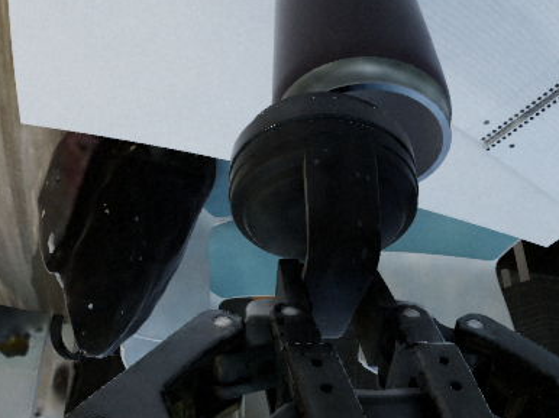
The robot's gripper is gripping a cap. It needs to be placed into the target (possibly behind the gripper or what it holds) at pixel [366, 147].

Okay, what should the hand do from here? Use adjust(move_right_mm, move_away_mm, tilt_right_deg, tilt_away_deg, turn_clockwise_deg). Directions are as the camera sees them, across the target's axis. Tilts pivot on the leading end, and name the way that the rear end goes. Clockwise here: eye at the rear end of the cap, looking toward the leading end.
adjust(19.9, 5.5, -1, 4, 0)
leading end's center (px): [321, 154]
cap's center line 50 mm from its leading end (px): [325, 251]
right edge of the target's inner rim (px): [443, 143]
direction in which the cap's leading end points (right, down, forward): [0.06, -0.87, 0.48]
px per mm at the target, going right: 2.2
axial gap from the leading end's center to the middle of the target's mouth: 7.1 mm
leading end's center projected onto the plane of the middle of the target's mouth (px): [321, 142]
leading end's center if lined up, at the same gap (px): [368, 159]
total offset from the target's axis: 20.7 mm
